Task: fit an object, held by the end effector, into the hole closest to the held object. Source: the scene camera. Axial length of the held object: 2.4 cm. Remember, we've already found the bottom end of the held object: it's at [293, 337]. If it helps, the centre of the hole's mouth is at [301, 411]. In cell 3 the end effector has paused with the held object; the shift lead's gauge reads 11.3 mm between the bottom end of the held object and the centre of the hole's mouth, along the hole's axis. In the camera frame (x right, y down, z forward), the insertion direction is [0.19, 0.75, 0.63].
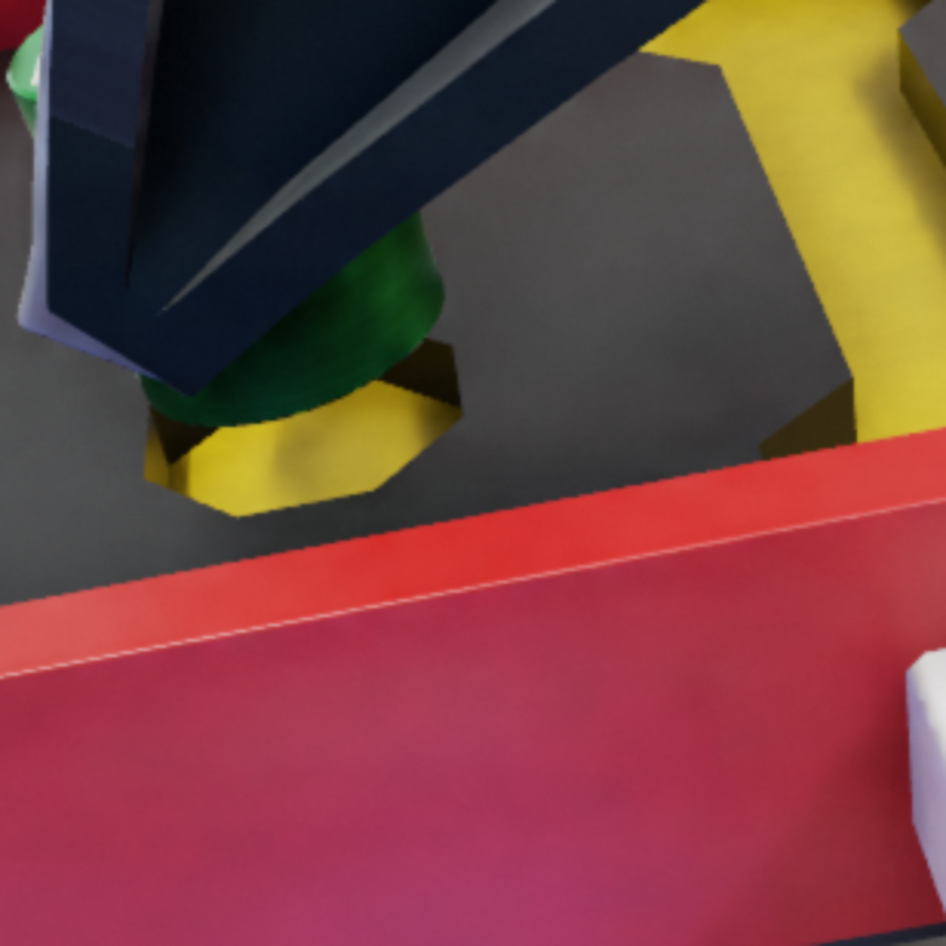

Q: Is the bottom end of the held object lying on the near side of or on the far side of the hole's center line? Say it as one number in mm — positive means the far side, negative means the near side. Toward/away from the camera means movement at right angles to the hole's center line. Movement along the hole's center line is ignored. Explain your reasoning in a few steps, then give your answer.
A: Leading end at [293, 337], hole at [301, 411]
Gap along the axis ≈ 11.3 mm
Pushed straight in, it lands at [327, 468]
Its miss has a component of 61.7 px to the near side
Scale that way ≈ 7.38 px/mm
Offset = 61.7 / 7.38 = 8.4 mm
Answer: -8.4

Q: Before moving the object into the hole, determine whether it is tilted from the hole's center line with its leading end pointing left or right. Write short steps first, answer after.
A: Leading end at [293, 337]
10 mm back along its center line: [245, 210]
If it were straight, that would be at [260, 209]
The difference has a component of 14.8 px left
At about 15.08 px/mm, that's 14.8 / 15.08 = 1.0 mm
Its tail end leans asin(1.0 / 10) = 6° that way, so its leading end points right
Answer: Right

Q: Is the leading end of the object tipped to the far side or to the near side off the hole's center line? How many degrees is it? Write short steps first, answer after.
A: Leading end at [293, 337]
10 mm back along its center line: [245, 210]
If it were straight, that would be at [260, 209]
The difference has a component of 4.2 px to the far side
At about 6.92 px/mm, that's 4.2 / 6.92 = 0.6 mm
Its tail end leans asin(0.6 / 10) = 3° that way, so its leading end points to the near side
Answer: 3° to the near side
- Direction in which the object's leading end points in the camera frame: [0.29, 0.76, 0.58]
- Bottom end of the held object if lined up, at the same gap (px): [267, 283]
